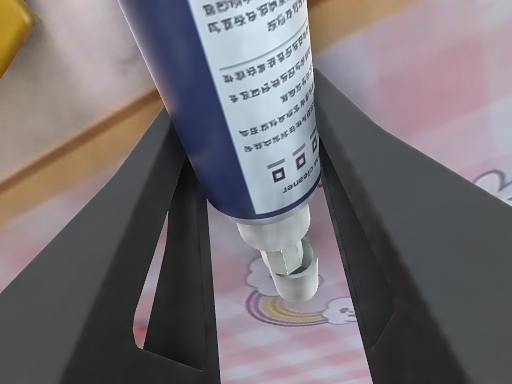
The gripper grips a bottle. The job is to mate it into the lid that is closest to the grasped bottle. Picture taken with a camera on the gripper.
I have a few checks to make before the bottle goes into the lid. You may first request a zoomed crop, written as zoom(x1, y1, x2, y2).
zoom(200, 140, 370, 310)
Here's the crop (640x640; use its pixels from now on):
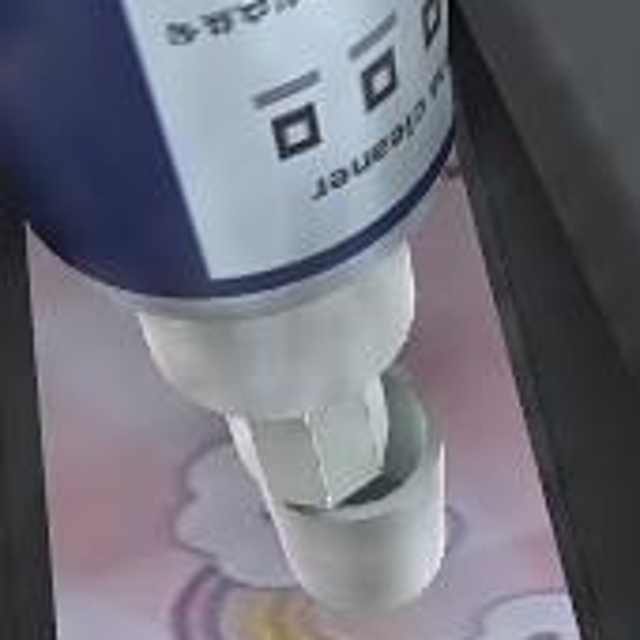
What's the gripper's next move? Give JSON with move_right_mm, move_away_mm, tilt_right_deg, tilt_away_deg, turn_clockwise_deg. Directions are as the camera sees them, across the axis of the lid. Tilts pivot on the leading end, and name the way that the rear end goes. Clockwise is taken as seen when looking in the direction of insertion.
{"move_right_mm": 2.9, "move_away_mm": 2.0, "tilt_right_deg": 1, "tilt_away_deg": -2, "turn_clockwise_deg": 0}
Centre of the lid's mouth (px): [344, 433]
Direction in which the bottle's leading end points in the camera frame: [0.19, 0.65, 0.73]
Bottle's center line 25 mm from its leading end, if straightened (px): [278, 281]
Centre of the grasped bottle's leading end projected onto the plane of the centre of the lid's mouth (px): [318, 457]
